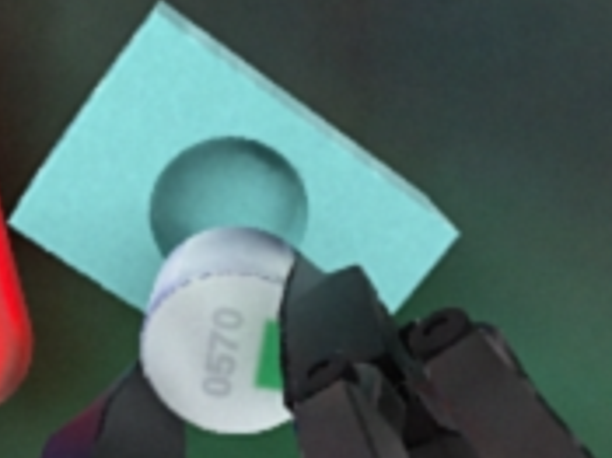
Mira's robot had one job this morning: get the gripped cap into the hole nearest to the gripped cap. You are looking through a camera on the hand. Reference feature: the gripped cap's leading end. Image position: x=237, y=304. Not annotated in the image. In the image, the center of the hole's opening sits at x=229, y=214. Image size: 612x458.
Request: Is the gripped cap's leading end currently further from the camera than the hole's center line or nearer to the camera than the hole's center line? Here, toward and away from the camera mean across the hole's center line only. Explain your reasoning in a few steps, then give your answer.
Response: Leading end at x=237, y=304, hole at x=229, y=214
Gap along the axis ≈ 24.3 mm
Pushed straight in, it lands at x=229, y=255
Its miss has a component of 39.8 px further from the camera
Scale that way ≈ 4.27 px/mm
Offset = 39.8 / 4.27 = 9.3 mm
Answer: Further
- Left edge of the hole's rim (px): x=149, y=226
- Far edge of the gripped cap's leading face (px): x=249, y=377
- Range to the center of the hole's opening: 17.2 cm
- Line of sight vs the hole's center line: 20 degrees
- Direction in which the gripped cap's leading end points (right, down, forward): [-0.05, -0.18, 0.98]
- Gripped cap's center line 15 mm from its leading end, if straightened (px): x=243, y=342
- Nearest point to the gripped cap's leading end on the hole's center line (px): x=236, y=259
